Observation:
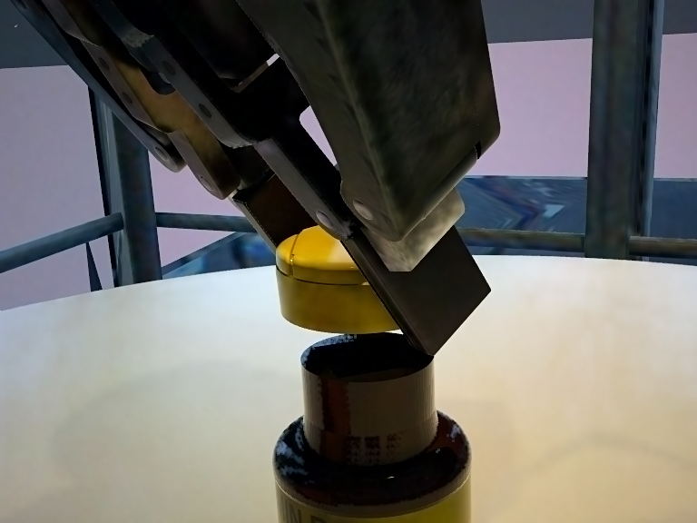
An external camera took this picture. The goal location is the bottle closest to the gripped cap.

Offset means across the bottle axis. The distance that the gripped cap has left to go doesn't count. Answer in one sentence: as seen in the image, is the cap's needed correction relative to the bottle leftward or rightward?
Its needed correction is rightward.
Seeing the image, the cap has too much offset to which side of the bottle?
The left
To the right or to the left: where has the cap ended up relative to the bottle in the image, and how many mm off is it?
To the left, 1 mm
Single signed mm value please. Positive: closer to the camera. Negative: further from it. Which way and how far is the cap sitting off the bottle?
-3
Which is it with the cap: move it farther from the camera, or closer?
Move it closer to the camera, 3 mm.
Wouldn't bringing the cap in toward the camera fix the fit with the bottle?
Yes
